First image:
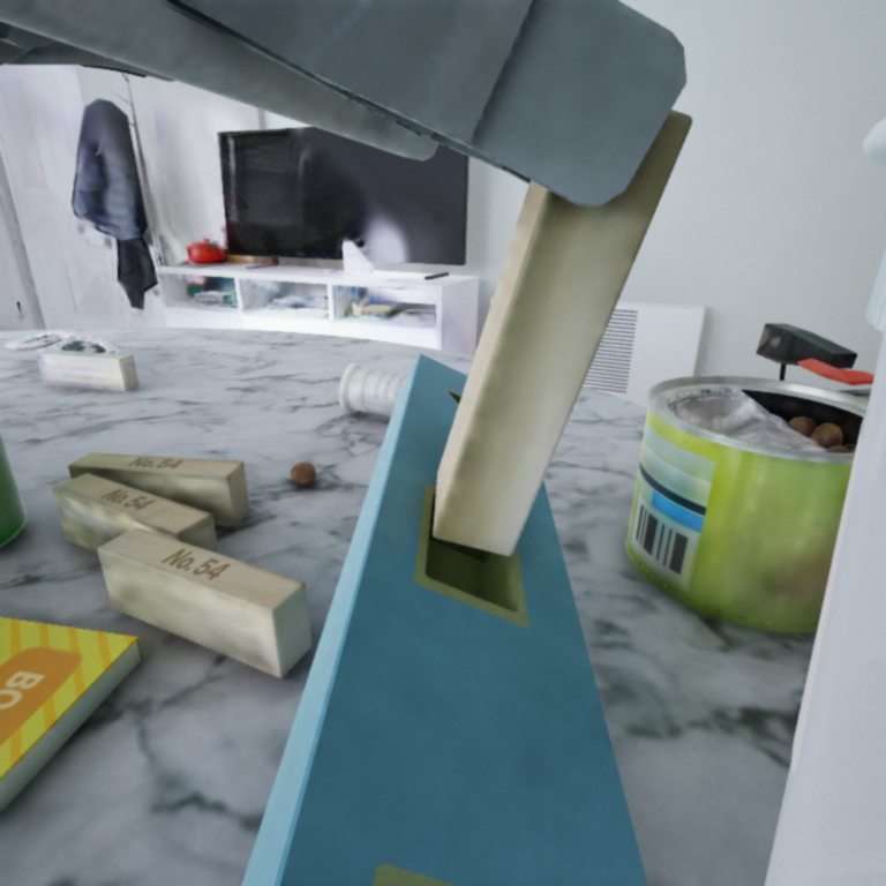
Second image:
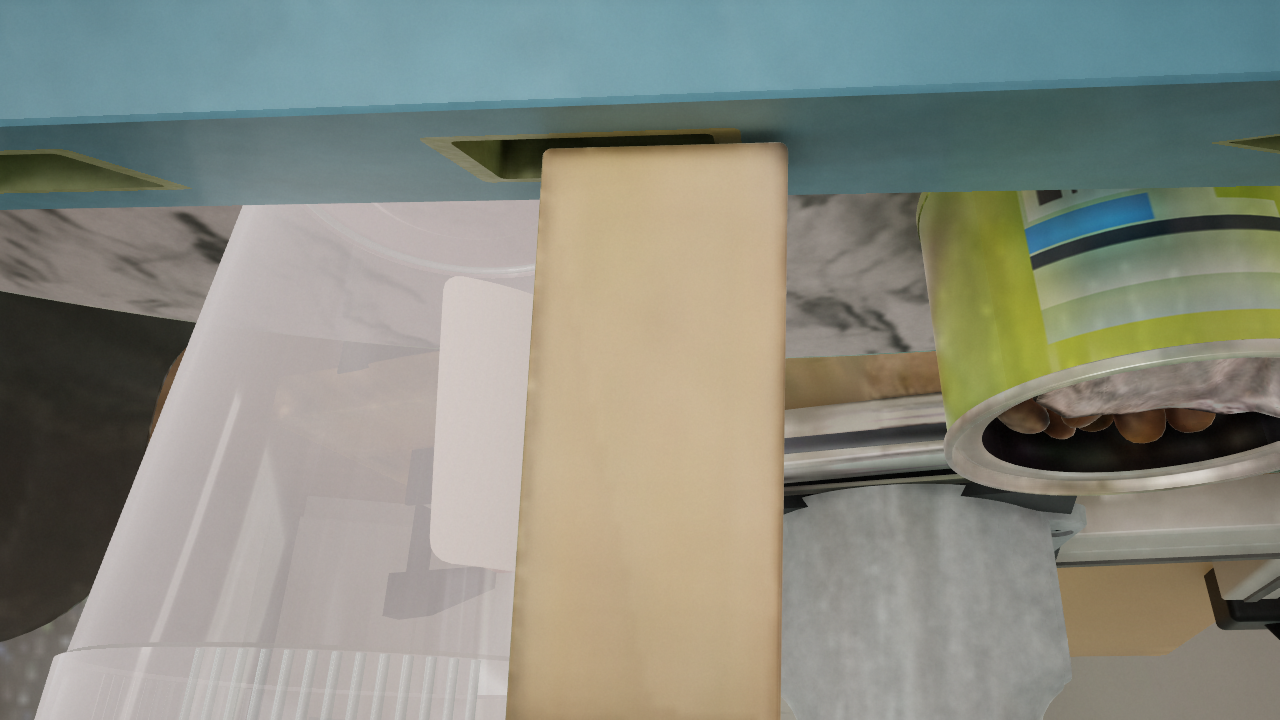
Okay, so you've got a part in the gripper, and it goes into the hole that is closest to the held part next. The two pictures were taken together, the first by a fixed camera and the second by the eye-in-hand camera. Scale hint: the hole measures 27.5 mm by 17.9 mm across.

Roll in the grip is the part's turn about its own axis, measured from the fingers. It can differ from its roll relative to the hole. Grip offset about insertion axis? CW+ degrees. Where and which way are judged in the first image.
-9°
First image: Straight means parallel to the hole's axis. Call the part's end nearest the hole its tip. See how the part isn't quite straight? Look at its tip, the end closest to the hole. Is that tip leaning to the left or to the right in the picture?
Right
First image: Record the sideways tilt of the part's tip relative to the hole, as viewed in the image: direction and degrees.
Right, 9°
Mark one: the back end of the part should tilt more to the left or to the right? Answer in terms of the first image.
right
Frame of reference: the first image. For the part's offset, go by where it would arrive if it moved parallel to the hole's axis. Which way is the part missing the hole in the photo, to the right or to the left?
It's missing it to the left.
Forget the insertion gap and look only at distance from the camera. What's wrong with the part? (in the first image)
Too far from the camera.
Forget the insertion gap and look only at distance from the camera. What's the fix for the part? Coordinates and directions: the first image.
Move it toward the camera.
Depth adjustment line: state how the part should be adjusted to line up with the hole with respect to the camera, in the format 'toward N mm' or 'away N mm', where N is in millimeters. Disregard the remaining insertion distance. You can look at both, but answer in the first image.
toward 8 mm
